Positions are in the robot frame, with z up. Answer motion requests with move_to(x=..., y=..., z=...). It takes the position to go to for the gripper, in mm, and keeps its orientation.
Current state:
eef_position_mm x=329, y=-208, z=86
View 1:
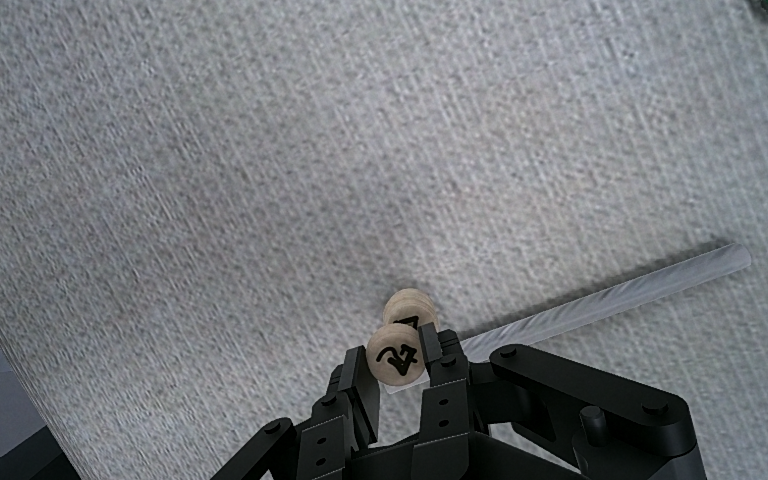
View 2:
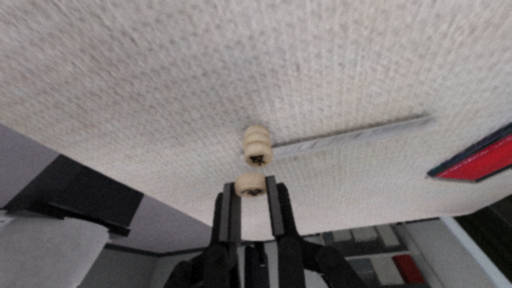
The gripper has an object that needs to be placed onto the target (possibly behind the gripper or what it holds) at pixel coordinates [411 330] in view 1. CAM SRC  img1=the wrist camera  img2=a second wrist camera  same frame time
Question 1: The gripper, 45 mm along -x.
move_to(x=284, y=-208, z=86)
